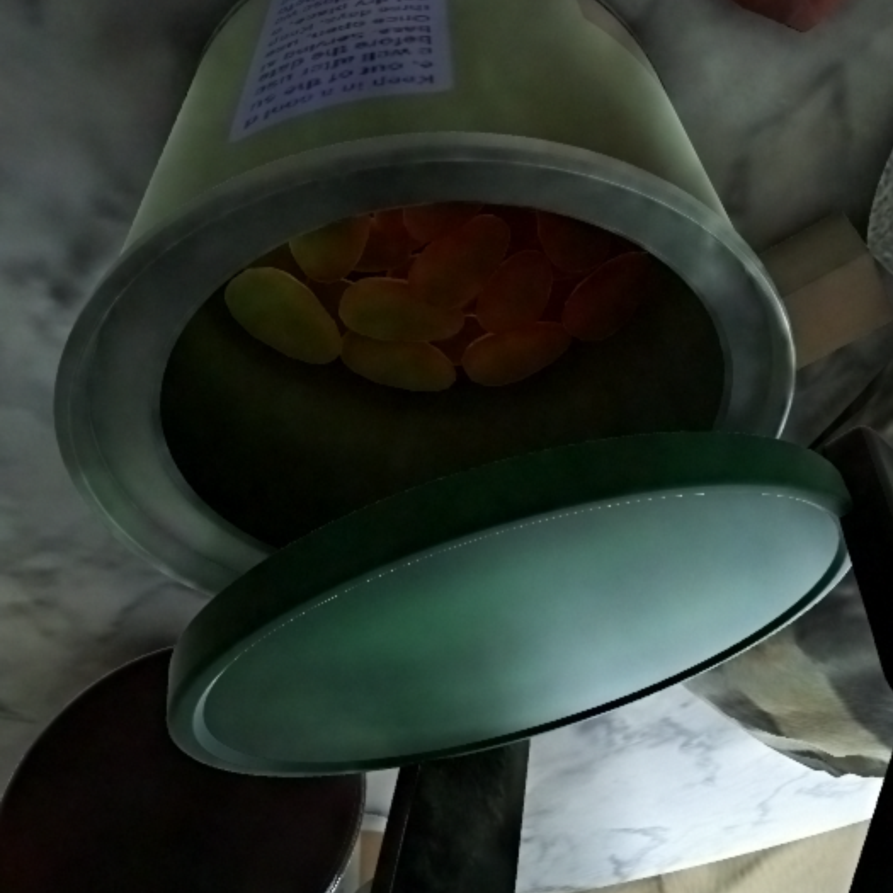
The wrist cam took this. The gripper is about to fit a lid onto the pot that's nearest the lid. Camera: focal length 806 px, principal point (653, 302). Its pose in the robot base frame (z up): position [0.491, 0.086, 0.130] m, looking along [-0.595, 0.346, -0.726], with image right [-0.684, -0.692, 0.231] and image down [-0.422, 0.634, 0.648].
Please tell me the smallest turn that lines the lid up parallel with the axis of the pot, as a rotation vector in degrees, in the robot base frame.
[4, 10, 0]
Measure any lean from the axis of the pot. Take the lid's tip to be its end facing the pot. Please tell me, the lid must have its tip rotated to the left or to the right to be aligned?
To the right.
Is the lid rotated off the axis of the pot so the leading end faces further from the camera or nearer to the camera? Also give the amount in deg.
nearer, 9.4°
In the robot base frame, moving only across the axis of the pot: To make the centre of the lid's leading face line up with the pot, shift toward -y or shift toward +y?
-y
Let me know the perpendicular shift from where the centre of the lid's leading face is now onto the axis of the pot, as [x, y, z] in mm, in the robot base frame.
[21.9, -13.4, 0.0]
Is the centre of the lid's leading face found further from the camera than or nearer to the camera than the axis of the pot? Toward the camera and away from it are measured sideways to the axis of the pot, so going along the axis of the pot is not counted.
further
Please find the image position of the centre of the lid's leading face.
(544, 609)
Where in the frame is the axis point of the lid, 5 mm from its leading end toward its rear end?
(552, 645)
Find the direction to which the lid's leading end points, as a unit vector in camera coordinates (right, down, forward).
[-0.29, -0.75, 0.59]
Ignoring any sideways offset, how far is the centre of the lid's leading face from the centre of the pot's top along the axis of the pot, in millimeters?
9.5 mm
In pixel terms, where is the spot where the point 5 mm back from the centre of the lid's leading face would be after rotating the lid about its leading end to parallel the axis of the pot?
(549, 643)
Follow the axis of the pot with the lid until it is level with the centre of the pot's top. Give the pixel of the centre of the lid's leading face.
(536, 549)
